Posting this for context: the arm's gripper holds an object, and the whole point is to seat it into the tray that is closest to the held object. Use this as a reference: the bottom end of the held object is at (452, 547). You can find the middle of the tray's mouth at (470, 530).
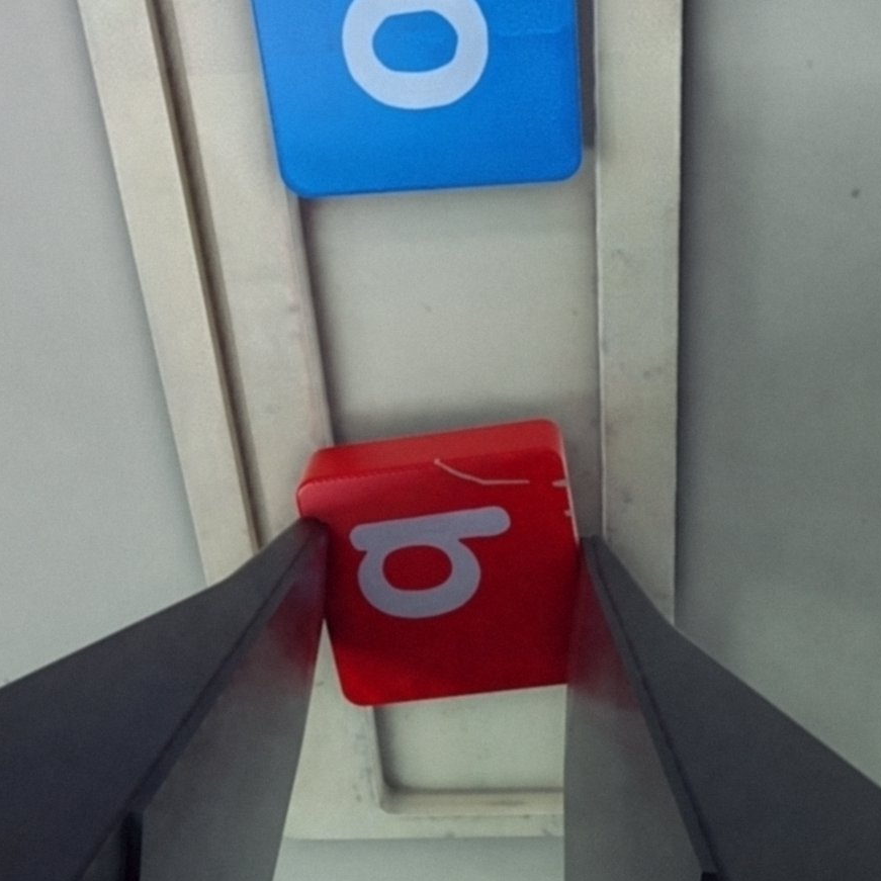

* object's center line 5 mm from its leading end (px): (450, 567)
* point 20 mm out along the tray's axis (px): (463, 635)
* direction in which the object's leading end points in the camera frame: [0.04, -0.37, 0.93]
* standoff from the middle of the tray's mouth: 3.3 mm
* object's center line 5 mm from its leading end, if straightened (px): (450, 572)
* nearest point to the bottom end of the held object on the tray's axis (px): (469, 546)
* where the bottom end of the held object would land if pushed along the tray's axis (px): (454, 531)
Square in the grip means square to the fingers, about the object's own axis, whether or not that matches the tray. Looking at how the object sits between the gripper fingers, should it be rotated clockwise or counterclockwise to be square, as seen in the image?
Clockwise
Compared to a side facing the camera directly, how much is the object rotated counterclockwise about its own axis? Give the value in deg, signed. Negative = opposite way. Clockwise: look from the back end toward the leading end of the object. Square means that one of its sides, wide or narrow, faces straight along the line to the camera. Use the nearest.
+15
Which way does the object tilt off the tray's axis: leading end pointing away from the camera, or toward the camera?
away
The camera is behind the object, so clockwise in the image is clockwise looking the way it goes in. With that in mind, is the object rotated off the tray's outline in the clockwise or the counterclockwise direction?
It's rotated off in the counterclockwise direction.
